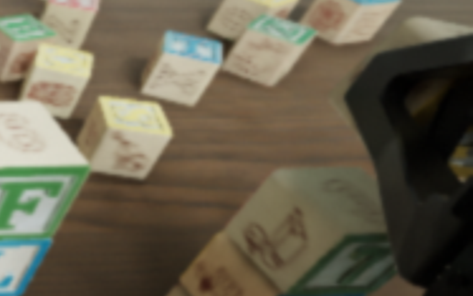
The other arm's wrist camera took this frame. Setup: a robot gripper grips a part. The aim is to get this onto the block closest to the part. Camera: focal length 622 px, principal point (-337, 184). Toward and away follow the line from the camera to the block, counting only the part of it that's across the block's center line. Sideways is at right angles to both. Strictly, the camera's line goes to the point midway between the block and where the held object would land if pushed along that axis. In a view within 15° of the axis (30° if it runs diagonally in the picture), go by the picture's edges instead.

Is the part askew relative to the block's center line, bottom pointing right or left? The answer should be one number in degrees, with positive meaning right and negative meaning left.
-6
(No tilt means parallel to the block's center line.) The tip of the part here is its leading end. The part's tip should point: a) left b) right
b
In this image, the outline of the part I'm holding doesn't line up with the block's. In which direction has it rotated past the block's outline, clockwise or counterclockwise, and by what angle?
Clockwise, 20°.
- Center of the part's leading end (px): (399, 138)
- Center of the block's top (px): (355, 197)
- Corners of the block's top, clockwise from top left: (273, 167), (361, 164), (448, 231), (350, 234)
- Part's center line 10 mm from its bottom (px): (430, 112)
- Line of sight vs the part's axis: 70°
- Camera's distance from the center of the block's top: 29.4 cm
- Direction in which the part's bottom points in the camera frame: [-0.09, 0.71, 0.70]
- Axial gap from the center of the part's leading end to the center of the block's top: 19.7 mm
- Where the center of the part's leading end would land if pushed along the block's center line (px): (352, 187)
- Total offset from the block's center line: 5.5 mm
